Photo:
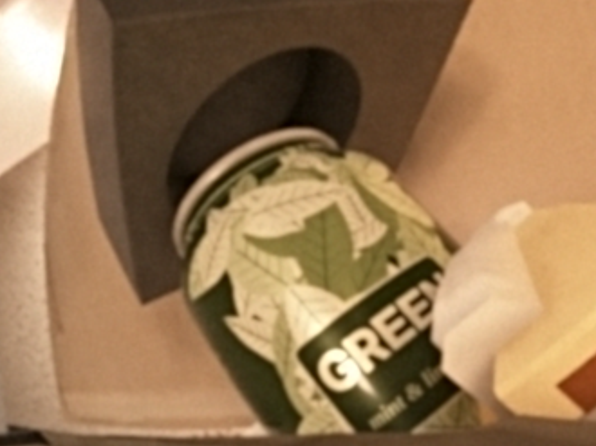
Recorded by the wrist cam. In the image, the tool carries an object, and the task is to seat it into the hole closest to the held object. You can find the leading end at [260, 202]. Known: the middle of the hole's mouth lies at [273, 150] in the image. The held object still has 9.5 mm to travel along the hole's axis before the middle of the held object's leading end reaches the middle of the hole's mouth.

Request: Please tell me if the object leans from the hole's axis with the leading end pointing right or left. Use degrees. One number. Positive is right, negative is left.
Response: +3
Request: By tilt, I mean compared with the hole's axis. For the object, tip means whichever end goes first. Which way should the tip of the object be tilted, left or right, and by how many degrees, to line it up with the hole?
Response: Left, 3 degrees
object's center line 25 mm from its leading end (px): [309, 269]
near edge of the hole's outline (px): [225, 80]
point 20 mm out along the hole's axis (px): [314, 194]
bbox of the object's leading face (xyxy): [172, 127, 337, 263]
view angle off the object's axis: 59 deg
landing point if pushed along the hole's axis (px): [242, 180]
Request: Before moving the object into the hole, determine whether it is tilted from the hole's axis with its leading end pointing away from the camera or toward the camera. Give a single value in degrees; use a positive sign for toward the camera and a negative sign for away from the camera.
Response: 0
